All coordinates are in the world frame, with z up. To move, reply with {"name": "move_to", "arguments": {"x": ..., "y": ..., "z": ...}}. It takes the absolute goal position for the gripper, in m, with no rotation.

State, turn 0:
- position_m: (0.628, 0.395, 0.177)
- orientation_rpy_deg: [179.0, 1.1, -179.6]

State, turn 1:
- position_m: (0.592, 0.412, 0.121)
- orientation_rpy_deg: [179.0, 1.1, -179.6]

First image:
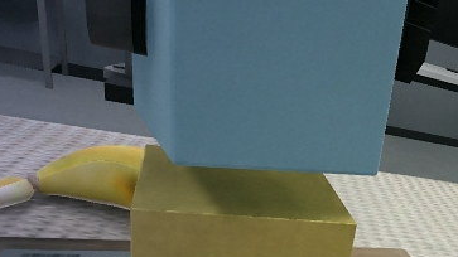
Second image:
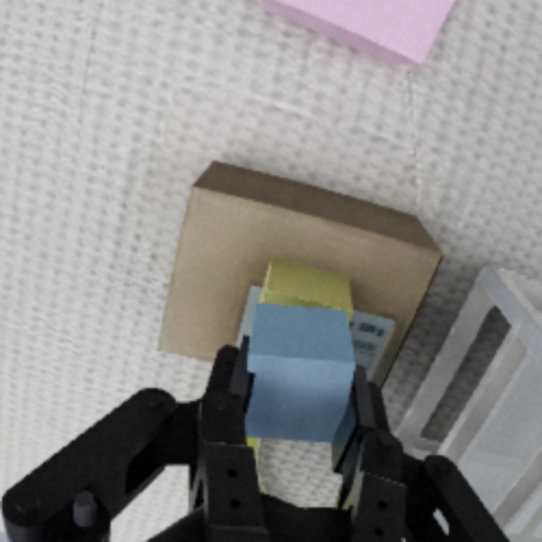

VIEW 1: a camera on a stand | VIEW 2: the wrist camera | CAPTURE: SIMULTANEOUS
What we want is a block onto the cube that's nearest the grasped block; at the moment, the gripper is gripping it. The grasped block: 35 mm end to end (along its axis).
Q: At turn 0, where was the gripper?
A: (0.628, 0.395, 0.177)

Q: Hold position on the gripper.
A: {"name": "move_to", "arguments": {"x": 0.592, "y": 0.412, "z": 0.121}}
